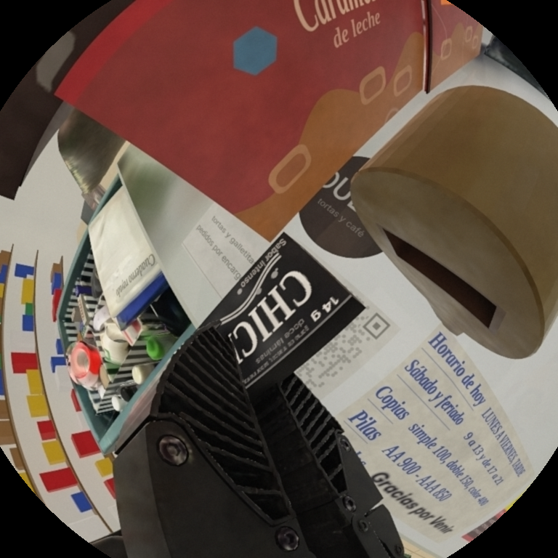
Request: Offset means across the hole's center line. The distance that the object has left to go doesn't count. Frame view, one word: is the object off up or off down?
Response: up

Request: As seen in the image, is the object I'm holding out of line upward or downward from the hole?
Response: upward

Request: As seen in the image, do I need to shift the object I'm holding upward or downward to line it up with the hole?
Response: downward

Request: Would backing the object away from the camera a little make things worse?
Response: Yes

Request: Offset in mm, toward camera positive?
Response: -14.1 mm

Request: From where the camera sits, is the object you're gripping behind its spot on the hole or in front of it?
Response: Behind
